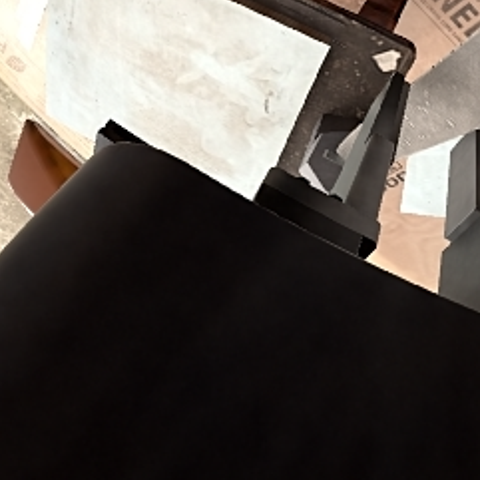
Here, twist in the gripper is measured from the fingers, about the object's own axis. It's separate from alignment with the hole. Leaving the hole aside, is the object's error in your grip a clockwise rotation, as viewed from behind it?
Yes

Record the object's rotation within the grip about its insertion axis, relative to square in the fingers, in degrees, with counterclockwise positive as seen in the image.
-24°

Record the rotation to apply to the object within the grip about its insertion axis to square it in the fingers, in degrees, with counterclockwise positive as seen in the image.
+24°

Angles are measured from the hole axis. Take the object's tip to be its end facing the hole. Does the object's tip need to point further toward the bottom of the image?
Yes

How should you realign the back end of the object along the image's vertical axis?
Tilt it up

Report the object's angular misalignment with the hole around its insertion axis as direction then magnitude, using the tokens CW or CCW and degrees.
CW 25

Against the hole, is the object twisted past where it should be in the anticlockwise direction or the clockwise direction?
clockwise

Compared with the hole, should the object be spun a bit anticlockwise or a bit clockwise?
anticlockwise
